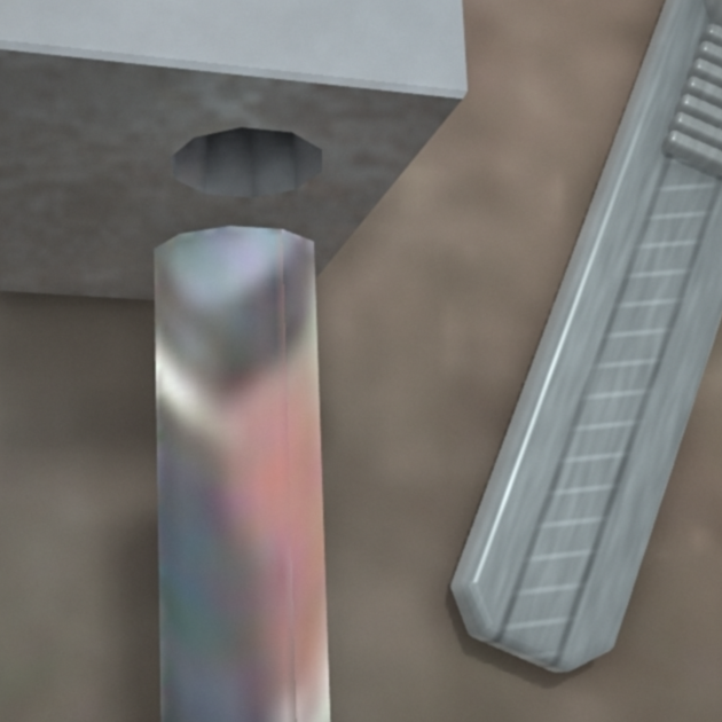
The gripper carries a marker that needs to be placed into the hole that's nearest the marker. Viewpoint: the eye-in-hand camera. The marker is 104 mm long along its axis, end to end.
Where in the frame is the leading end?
[235, 252]
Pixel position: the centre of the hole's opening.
[246, 164]
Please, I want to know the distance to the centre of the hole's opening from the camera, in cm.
11.1 cm
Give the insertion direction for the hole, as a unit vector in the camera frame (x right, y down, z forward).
[-0.01, -0.98, 0.20]
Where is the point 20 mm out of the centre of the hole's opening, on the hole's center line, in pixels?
[250, 363]
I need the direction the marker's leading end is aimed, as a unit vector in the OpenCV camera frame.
[-0.02, -0.99, 0.13]
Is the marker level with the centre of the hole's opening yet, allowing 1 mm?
no
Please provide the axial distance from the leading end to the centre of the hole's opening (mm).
12.2
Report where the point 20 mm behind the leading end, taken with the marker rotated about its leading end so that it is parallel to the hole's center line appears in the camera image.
[238, 476]
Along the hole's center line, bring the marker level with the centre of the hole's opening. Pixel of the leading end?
[233, 124]
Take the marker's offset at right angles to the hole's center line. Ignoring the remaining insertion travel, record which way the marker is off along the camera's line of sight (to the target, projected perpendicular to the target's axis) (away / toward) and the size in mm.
Toward, 7.9 mm
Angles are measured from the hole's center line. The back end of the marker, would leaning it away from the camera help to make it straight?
No
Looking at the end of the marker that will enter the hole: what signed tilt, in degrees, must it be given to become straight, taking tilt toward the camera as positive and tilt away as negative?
-4°
